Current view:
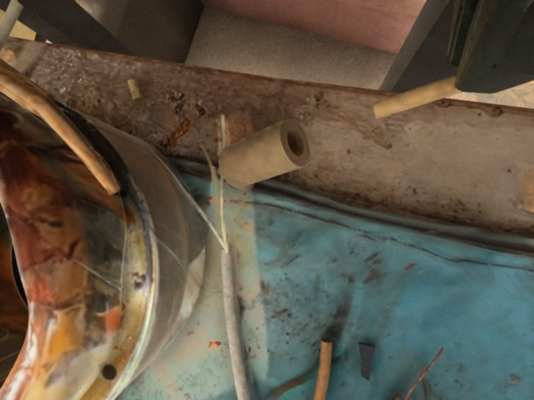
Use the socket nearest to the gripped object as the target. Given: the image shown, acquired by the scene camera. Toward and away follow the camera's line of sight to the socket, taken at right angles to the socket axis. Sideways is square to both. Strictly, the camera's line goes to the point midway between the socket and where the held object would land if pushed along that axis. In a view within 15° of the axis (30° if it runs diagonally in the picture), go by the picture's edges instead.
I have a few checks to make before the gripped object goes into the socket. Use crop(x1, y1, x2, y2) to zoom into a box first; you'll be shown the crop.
crop(240, 0, 480, 240)
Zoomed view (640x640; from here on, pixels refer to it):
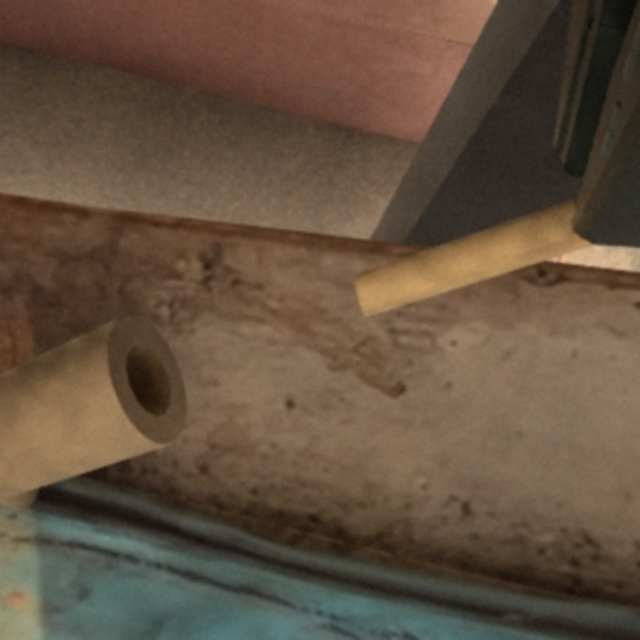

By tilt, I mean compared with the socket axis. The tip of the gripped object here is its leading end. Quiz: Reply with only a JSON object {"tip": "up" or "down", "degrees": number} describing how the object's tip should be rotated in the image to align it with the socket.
{"tip": "down", "degrees": 4}

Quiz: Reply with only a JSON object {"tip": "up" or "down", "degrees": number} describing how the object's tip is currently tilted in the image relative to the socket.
{"tip": "up", "degrees": 4}

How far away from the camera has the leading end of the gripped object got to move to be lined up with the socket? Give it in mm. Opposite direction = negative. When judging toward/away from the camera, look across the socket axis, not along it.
0

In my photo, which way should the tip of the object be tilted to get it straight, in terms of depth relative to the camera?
Away from the camera

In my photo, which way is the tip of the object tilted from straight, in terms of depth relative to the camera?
Toward the camera
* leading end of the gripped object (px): (361, 295)
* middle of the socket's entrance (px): (149, 380)
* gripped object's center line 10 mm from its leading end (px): (465, 261)
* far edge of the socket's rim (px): (166, 373)
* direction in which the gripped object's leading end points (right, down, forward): [-0.83, 0.18, 0.53]
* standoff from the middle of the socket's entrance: 27 mm
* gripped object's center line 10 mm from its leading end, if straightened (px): (461, 255)
